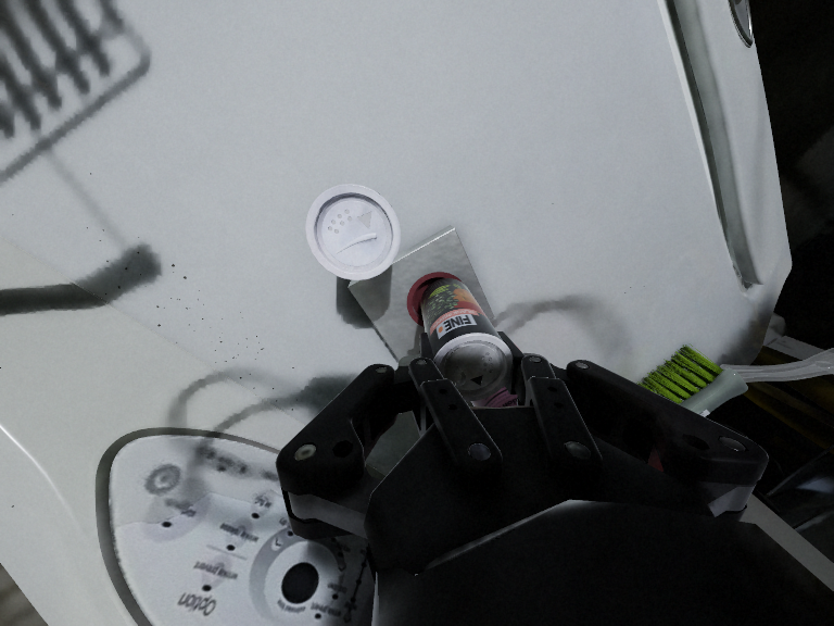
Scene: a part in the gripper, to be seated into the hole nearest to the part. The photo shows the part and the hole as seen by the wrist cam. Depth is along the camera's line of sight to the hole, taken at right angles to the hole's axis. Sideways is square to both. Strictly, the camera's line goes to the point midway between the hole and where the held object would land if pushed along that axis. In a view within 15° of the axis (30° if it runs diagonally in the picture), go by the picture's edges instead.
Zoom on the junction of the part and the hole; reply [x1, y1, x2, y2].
[360, 240, 510, 390]
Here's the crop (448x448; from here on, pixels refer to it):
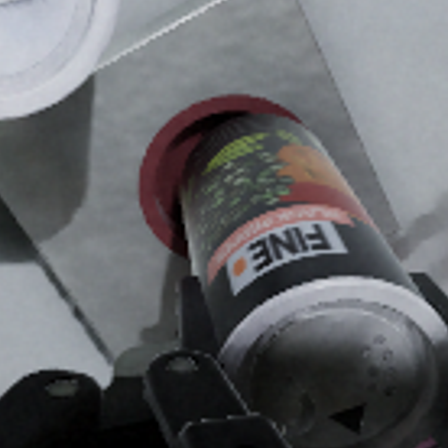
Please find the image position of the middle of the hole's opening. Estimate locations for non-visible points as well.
(230, 184)
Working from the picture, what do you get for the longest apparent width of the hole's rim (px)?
155 px
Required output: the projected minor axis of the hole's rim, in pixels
139 px
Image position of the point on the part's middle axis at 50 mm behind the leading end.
(292, 279)
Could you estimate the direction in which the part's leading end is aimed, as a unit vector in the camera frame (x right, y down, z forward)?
[-0.06, -0.43, 0.90]
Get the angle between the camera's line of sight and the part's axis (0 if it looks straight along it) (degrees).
25°
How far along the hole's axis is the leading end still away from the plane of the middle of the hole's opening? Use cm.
0.26 cm
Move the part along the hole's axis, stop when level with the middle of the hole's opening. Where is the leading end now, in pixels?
(254, 182)
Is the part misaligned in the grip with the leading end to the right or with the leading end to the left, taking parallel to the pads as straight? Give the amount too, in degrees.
left, 3°
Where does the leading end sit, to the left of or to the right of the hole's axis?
right
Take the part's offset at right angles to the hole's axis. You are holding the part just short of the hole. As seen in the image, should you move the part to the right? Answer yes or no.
No
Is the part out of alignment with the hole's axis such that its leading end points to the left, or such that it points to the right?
right
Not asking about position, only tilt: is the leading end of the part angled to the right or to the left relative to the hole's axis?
right
